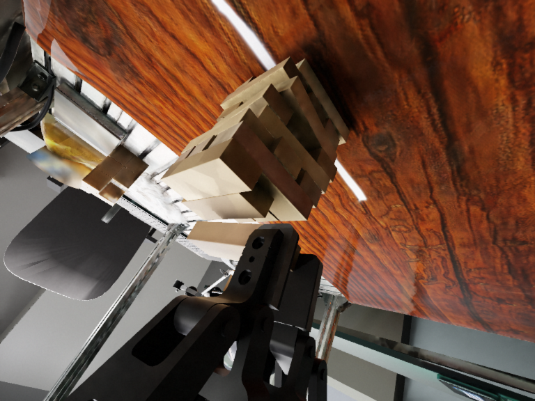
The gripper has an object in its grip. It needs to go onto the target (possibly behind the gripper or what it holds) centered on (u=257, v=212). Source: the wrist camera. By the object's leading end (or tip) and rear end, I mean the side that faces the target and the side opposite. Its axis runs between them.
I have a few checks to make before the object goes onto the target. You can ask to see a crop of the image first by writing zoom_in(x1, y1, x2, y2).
zoom_in(180, 130, 330, 280)
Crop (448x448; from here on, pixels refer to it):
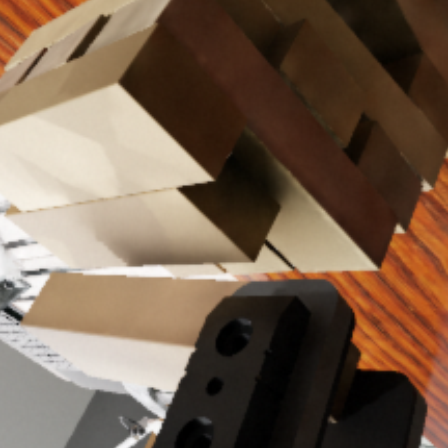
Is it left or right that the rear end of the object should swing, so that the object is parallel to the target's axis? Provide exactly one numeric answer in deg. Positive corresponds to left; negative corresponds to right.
1
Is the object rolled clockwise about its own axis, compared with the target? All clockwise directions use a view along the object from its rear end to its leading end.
Yes
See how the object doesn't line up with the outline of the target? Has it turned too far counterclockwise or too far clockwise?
clockwise
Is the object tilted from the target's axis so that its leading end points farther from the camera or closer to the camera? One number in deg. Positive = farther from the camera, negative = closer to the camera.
1
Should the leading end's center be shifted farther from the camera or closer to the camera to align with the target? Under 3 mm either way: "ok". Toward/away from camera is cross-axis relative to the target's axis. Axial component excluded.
Farther
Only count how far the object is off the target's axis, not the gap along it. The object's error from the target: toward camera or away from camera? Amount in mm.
Toward camera, 17 mm.
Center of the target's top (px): [230, 246]
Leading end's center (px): [191, 307]
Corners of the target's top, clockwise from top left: [166, 218], [235, 213], [295, 275], [225, 274]
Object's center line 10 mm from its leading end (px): [171, 348]
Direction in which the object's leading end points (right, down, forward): [0.37, -0.79, 0.49]
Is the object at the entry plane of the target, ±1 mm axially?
No
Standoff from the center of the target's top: 25 mm
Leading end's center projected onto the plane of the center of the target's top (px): [237, 216]
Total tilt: 2 deg
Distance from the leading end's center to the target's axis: 17 mm
